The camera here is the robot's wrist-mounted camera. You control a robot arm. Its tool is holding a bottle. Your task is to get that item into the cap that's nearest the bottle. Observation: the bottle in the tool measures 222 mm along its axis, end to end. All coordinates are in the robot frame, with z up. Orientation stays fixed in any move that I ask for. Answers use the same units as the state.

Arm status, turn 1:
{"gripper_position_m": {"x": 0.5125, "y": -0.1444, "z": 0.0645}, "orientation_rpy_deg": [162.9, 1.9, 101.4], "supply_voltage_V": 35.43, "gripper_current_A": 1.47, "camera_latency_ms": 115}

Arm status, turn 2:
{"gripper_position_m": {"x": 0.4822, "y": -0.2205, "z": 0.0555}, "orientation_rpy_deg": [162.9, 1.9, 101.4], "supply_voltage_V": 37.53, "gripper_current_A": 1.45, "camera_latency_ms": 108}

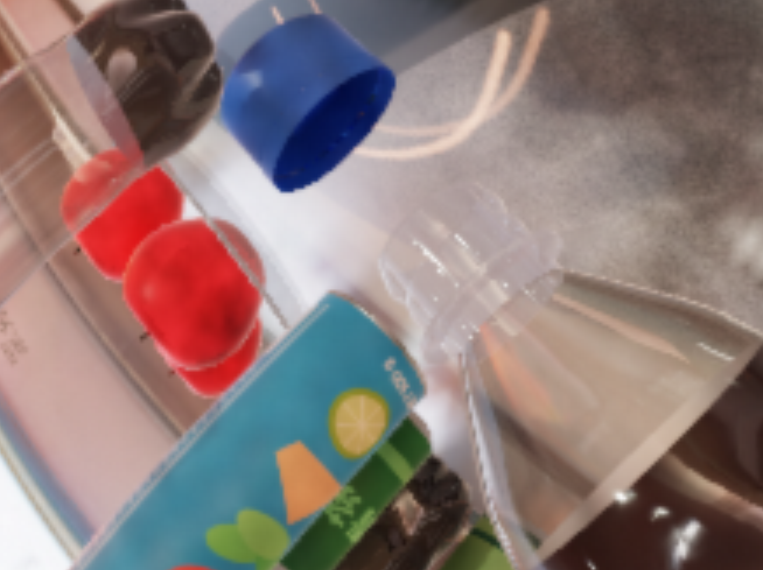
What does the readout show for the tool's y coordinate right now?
-0.2205
